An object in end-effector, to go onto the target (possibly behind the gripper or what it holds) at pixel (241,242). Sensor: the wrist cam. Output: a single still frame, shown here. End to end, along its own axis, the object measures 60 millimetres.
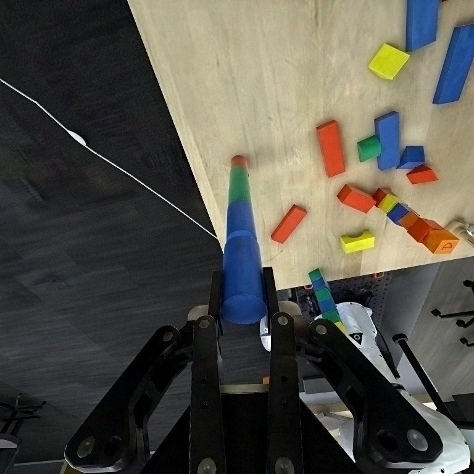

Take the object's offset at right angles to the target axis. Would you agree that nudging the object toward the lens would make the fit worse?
Yes
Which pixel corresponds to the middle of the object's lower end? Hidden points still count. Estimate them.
(241, 249)
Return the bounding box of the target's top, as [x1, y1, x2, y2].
[226, 230, 257, 254]
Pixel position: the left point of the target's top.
(226, 243)
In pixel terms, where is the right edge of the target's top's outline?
(257, 241)
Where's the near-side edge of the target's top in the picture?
(241, 230)
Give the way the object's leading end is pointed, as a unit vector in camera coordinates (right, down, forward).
[-0.01, -0.59, 0.80]
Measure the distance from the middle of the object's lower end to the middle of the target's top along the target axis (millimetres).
25 mm
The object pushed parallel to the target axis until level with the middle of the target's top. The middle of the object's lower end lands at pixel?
(240, 231)
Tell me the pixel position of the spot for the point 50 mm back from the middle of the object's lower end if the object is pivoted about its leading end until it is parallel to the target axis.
(244, 299)
